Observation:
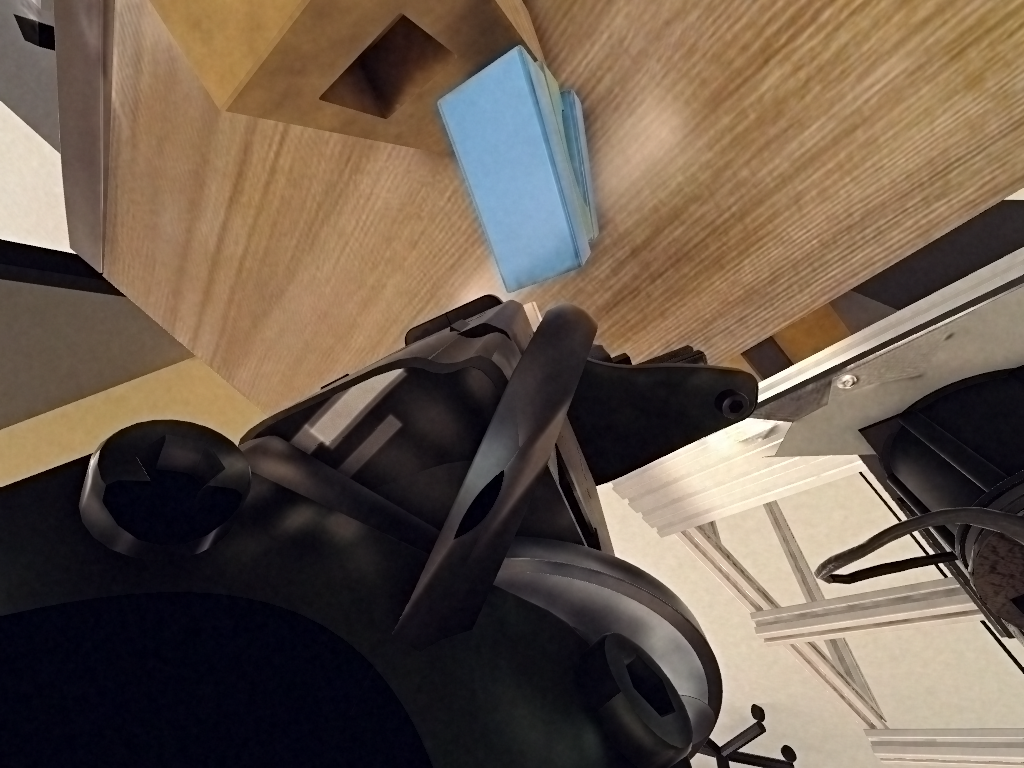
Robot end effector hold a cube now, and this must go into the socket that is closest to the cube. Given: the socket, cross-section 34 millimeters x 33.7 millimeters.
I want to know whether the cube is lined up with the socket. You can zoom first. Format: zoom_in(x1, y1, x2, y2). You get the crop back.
zoom_in(120, 0, 700, 580)
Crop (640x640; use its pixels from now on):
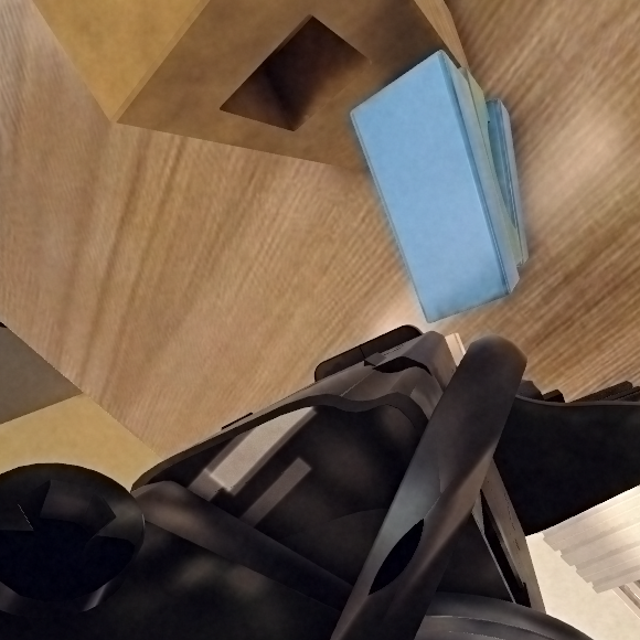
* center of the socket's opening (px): x=300, y=84
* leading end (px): x=417, y=350
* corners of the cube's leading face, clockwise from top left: x=369, y=372, x=454, y=332, x=457, y=332, x=389, y=364
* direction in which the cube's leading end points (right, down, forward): [-0.42, -0.89, -0.17]
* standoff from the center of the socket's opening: 80.6 mm
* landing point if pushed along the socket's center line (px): x=289, y=85

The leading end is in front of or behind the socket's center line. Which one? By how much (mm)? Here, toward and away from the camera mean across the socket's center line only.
in front, 2.1 mm

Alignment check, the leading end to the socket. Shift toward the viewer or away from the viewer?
away

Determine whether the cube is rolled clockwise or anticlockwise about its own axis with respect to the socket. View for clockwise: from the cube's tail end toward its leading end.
clockwise

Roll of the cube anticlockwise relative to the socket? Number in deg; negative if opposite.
-16.9

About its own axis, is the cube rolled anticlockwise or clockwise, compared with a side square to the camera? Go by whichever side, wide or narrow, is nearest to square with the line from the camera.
anticlockwise

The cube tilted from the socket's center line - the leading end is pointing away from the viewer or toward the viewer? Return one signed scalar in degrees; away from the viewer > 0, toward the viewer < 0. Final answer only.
9.5

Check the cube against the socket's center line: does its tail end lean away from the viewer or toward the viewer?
toward
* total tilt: 9.5 deg
